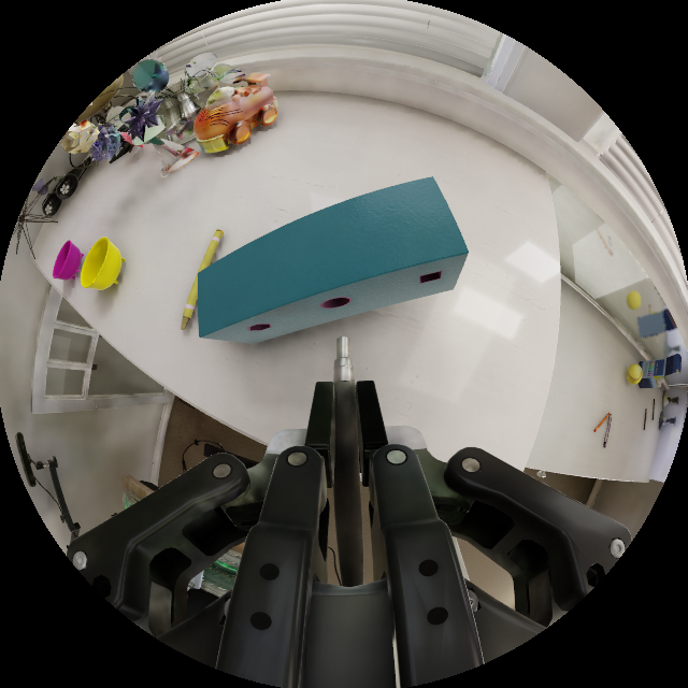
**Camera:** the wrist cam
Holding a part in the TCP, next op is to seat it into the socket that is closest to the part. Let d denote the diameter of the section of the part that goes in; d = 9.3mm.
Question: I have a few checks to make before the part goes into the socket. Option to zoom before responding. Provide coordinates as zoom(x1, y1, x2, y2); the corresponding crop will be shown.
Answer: zoom(250, 240, 400, 390)
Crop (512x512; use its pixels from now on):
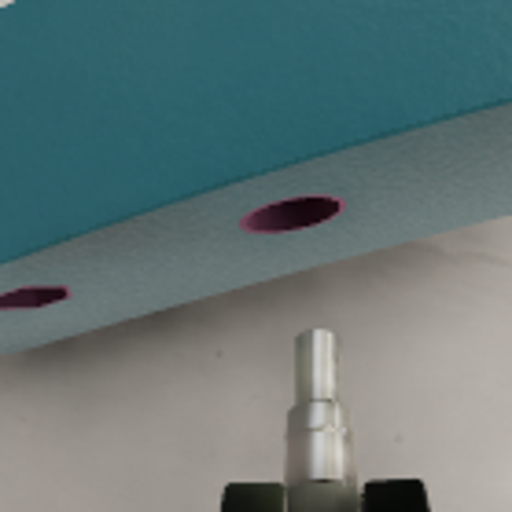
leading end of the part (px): (317, 337)
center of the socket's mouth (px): (292, 215)
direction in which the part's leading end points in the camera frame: [-0.03, -0.90, 0.43]
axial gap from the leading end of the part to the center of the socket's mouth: 18 mm
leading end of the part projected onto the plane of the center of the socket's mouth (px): (293, 215)
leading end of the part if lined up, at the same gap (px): (317, 337)

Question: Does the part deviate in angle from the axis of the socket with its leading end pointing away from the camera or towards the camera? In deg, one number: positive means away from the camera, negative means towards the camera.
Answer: 18

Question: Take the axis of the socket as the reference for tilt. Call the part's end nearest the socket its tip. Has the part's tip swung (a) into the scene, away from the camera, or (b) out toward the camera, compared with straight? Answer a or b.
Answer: a

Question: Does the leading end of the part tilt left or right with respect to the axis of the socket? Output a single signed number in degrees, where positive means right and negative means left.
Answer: 8

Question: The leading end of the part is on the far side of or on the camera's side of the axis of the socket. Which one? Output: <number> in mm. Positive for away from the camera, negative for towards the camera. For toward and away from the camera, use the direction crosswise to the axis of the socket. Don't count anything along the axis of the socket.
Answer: 0
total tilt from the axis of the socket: 20°
